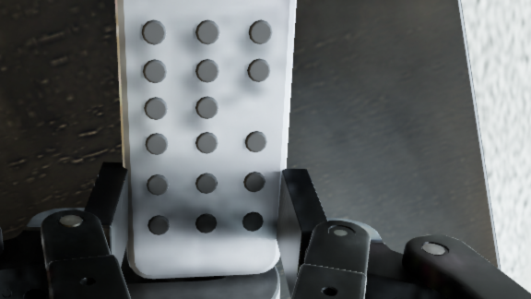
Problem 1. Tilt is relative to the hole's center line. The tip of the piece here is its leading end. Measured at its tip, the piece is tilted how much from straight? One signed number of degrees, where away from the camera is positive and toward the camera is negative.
+4°
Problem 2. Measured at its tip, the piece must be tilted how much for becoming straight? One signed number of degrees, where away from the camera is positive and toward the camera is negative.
-4°
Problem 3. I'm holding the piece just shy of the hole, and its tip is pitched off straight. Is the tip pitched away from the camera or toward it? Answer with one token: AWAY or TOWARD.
AWAY
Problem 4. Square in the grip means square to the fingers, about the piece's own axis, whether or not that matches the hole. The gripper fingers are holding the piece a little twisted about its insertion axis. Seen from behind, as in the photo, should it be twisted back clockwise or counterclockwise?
Clockwise
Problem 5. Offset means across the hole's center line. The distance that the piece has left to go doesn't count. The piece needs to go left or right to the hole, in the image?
Left
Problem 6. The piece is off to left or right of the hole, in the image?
Right
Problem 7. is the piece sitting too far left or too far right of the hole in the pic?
too far right
